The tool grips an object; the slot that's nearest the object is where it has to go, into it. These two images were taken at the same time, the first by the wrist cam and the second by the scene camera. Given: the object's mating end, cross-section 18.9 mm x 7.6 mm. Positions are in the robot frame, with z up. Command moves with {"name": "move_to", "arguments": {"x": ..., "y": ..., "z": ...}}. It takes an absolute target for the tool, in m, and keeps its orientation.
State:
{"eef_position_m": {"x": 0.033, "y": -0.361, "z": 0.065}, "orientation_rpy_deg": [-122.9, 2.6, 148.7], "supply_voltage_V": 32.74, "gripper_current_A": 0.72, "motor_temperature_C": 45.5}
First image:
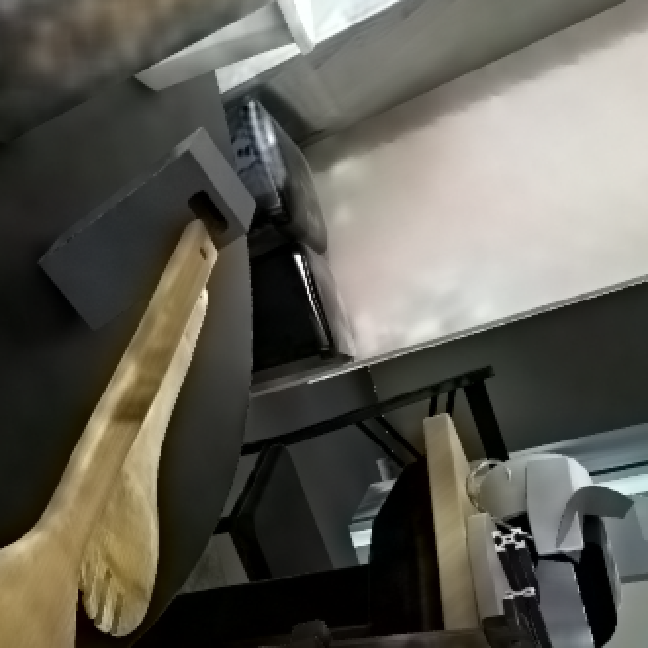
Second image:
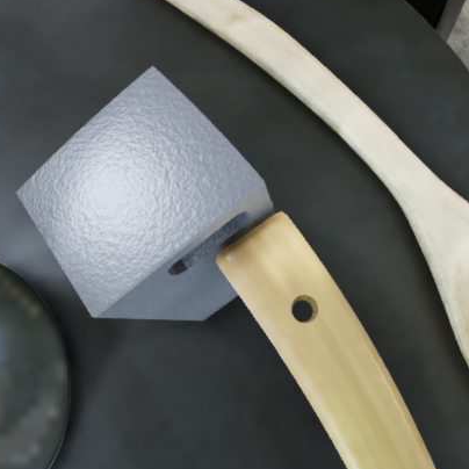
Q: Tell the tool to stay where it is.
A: {"name": "move_to", "arguments": {"x": 0.033, "y": -0.361, "z": 0.065}}
